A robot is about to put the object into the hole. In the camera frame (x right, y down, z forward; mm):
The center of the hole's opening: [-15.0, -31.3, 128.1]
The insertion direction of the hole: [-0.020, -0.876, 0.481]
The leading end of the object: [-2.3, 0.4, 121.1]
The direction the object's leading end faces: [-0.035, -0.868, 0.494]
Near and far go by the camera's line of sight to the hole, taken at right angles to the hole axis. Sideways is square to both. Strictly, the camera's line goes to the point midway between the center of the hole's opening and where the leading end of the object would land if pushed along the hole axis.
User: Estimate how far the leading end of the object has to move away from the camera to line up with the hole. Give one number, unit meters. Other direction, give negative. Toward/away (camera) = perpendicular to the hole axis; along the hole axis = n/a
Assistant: -0.008

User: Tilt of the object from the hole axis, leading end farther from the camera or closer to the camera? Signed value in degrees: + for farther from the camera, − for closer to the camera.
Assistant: +1

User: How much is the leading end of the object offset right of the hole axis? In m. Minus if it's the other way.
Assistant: +0.013

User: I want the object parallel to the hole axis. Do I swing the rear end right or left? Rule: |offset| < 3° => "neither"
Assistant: neither
